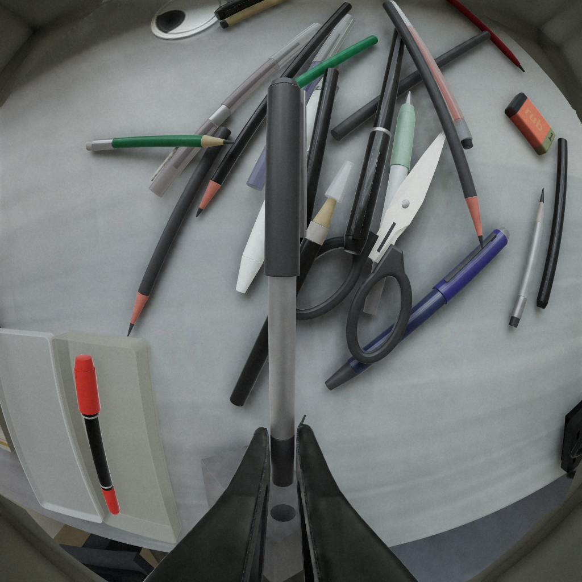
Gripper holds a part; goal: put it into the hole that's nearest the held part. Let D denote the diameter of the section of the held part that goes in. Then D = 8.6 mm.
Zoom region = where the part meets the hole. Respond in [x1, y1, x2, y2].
[210, 410, 370, 570]
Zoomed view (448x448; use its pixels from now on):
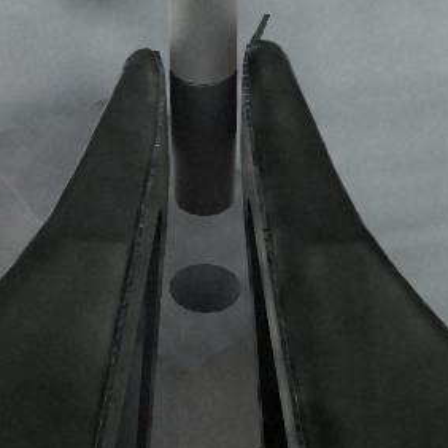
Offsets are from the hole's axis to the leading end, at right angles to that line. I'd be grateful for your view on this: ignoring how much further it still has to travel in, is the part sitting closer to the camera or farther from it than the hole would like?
closer
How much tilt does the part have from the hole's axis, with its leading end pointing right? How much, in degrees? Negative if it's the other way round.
1
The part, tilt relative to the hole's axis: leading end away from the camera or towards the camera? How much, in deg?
3 degrees away
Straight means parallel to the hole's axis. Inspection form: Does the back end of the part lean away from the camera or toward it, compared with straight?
The back end leans 3° toward the camera.
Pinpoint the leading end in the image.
(204, 196)
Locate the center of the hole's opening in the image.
(205, 287)
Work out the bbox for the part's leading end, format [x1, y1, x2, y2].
[174, 175, 235, 217]
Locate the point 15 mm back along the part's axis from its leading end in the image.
(203, 117)
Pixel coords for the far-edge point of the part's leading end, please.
(204, 175)
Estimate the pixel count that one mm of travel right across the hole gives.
6.4
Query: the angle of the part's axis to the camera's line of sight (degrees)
45
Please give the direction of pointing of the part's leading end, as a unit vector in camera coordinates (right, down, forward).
[-0.01, 0.99, 0.15]
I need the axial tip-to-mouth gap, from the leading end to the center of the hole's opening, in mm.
24.7
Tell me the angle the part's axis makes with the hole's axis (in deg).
3
